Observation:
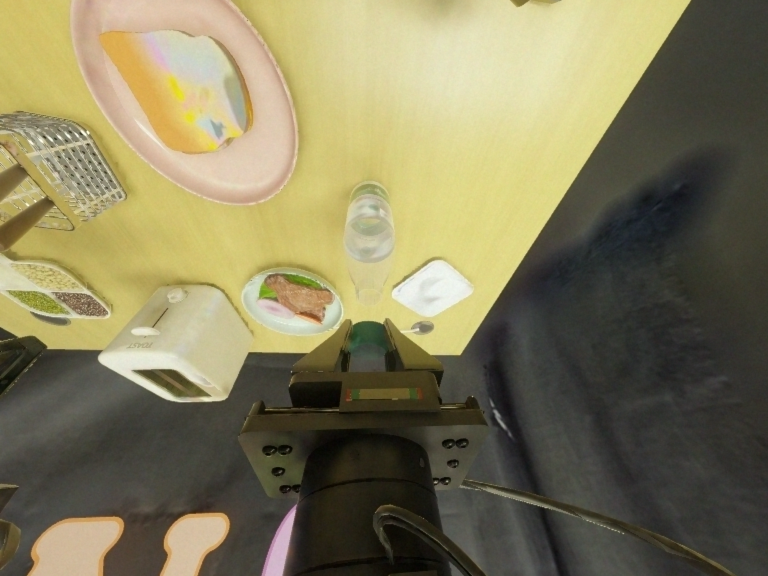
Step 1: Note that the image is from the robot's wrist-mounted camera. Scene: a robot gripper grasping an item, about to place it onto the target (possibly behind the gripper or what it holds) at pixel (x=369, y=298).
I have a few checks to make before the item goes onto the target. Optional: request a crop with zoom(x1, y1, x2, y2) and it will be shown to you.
zoom(320, 260, 420, 360)
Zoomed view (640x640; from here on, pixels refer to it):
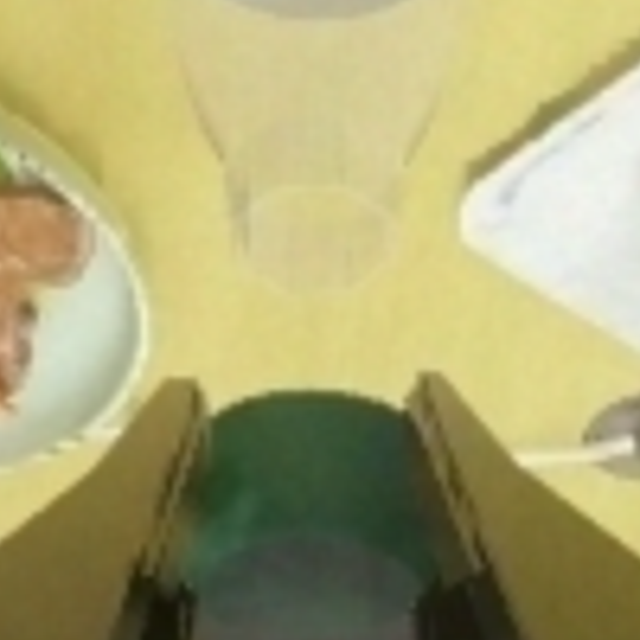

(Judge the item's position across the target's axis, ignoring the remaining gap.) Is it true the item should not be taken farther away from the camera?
Yes

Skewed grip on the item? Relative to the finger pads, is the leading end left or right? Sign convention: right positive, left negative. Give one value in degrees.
0.9

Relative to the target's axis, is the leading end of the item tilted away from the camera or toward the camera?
toward

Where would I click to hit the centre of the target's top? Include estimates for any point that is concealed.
(315, 243)

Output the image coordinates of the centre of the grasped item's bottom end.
(311, 456)

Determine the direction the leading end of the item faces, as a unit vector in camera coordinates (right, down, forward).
[-0.02, -0.75, 0.66]

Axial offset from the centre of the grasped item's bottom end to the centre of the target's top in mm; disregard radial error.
32 mm

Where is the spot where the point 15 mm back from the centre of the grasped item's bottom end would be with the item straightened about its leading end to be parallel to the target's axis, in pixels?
(310, 560)

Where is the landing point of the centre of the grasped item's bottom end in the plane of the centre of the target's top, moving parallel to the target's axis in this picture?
(313, 268)

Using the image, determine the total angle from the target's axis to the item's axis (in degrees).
4.1 degrees
